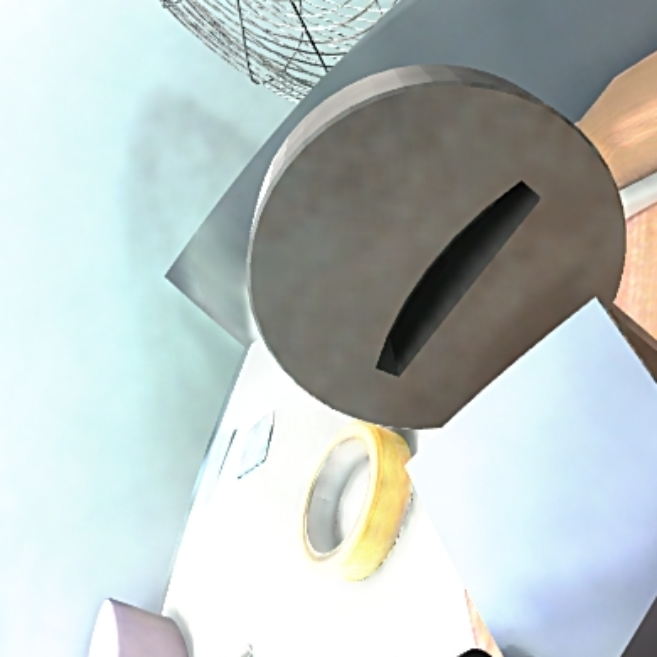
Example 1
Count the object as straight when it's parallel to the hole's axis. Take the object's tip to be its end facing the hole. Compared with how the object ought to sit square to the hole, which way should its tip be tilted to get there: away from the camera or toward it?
Away from the camera

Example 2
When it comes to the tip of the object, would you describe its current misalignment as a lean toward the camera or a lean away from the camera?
Toward

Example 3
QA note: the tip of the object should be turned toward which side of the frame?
Right
